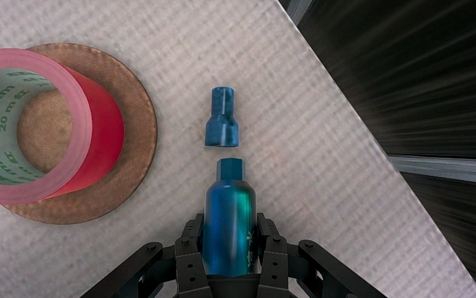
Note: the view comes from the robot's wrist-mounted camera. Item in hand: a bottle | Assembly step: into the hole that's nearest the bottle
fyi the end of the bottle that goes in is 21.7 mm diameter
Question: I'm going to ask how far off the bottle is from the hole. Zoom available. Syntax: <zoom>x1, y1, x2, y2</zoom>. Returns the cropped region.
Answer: <zoom>120, 128, 290, 298</zoom>
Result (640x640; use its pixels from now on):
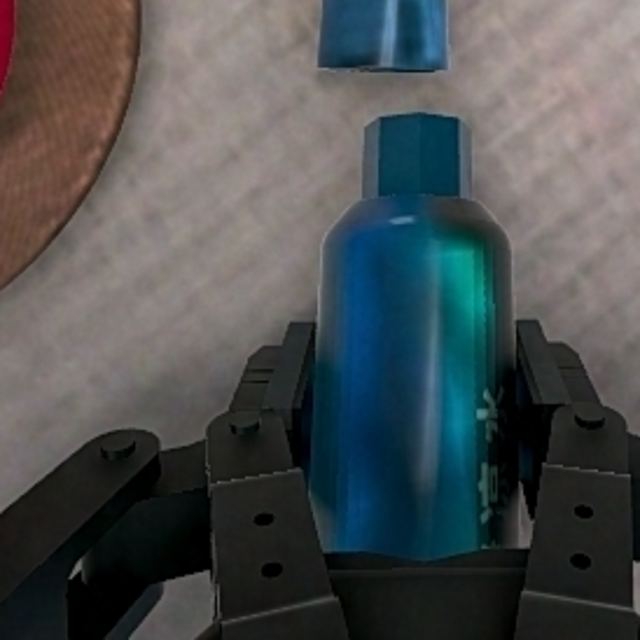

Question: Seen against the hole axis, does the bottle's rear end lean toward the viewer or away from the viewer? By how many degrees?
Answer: 20 degrees toward

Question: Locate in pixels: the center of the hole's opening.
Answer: (383, 70)

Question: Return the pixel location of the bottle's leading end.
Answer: (417, 128)

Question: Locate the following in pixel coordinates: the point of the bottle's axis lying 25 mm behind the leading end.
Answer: (416, 243)

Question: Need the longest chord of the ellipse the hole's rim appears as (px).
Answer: 113

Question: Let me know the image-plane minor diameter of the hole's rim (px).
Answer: 2

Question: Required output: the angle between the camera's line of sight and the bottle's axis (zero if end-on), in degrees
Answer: 73

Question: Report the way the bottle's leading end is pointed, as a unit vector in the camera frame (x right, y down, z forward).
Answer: [0.00, -0.94, 0.34]

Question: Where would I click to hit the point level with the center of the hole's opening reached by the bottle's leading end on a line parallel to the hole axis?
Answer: (418, 71)
